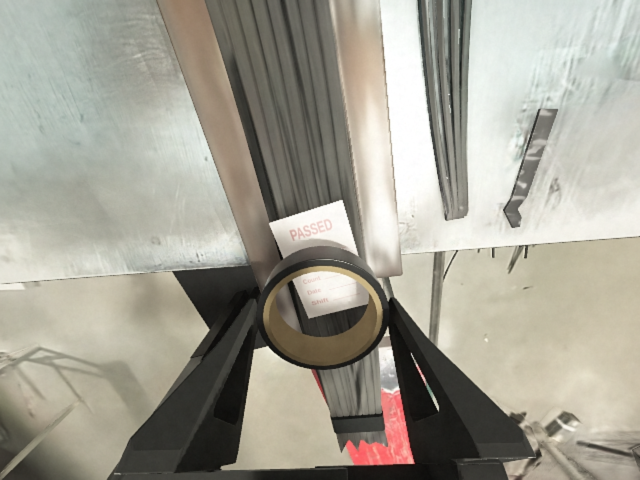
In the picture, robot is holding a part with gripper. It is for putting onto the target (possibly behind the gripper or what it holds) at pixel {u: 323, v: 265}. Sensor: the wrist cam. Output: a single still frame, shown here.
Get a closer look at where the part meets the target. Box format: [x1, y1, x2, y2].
[130, 170, 430, 470]
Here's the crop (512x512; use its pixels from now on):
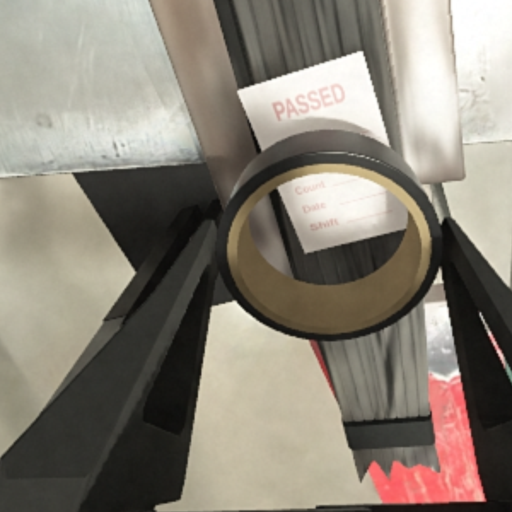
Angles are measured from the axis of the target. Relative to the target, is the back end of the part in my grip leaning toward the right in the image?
Yes
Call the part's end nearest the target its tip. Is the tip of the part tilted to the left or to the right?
The tip is tilted to the left.
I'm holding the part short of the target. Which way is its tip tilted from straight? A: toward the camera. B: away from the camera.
B
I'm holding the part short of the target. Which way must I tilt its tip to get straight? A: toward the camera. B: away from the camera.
A
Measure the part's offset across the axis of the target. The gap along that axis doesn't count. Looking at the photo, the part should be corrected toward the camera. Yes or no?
Yes
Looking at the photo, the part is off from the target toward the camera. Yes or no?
No
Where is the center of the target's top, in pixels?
[330, 163]
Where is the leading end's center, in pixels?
[328, 221]
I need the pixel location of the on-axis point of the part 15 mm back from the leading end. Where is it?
[329, 243]
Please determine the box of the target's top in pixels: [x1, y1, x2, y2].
[235, 50, 414, 254]
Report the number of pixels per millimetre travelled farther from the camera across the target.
2.0
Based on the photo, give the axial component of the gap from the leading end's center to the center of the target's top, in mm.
18.7
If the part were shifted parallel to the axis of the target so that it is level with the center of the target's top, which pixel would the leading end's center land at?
[329, 197]
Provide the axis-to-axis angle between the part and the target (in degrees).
3
